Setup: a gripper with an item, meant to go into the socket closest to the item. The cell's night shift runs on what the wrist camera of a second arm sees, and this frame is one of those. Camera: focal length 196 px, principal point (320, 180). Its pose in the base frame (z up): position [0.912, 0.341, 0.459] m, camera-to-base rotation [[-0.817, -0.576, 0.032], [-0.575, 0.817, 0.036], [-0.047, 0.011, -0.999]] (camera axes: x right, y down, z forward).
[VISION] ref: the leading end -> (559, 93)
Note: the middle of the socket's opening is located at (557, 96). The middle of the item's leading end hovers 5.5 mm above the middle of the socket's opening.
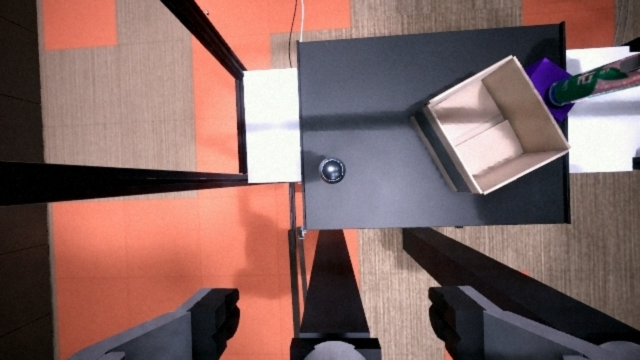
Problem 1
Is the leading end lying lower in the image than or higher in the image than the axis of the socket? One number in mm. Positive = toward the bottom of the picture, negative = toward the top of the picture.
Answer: -4.7
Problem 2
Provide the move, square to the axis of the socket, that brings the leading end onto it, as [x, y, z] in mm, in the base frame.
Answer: [-4.4, 2.0, 0.0]
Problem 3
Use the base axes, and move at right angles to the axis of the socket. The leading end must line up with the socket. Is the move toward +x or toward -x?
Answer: -x
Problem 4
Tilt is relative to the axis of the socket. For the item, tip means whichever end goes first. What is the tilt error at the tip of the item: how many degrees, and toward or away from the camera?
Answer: 7° toward the camera
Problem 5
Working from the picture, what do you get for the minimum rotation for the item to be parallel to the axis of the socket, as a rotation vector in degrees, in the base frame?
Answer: [-3, 8, 0]
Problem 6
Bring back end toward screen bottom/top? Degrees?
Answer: Toward screen top, 5°
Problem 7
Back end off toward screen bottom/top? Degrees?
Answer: Toward screen bottom, 5°
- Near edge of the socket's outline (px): (544, 101)
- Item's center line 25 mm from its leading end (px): (575, 88)
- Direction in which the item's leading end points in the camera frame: [-0.09, -0.05, 0.99]
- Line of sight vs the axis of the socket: 49°
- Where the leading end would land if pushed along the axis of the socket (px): (556, 94)
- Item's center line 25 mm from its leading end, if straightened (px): (574, 88)
